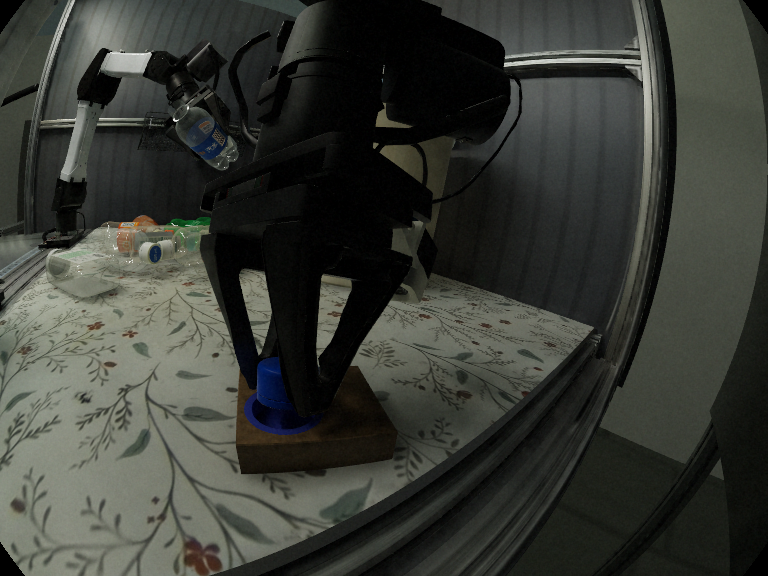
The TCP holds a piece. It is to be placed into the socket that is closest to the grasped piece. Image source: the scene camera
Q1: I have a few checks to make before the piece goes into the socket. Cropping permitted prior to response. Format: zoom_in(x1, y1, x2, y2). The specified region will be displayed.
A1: zoom_in(230, 340, 370, 480)
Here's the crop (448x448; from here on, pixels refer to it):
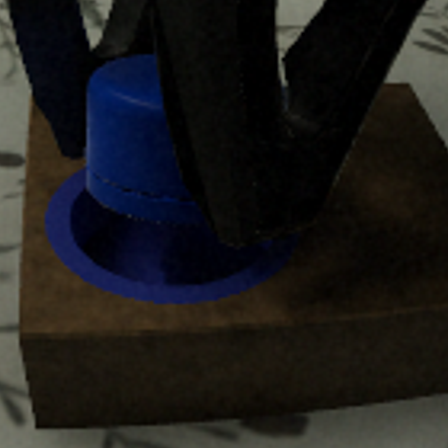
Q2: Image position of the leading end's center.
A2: (186, 186)
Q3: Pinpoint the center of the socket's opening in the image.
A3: (172, 218)
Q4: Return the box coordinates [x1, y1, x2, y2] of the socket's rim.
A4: [69, 161, 275, 285]
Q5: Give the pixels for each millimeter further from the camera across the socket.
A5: 3.9
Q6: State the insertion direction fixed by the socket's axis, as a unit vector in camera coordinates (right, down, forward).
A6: [-0.13, 0.96, 0.25]
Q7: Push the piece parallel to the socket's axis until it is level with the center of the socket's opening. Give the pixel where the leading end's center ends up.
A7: (186, 219)
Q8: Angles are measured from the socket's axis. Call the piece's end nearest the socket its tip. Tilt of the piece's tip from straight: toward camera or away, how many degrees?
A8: Toward, 14°
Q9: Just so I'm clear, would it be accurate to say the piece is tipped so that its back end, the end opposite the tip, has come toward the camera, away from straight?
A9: No
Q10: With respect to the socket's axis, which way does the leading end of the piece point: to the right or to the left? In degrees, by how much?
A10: 1° left
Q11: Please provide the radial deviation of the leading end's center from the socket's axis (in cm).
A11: 0.22
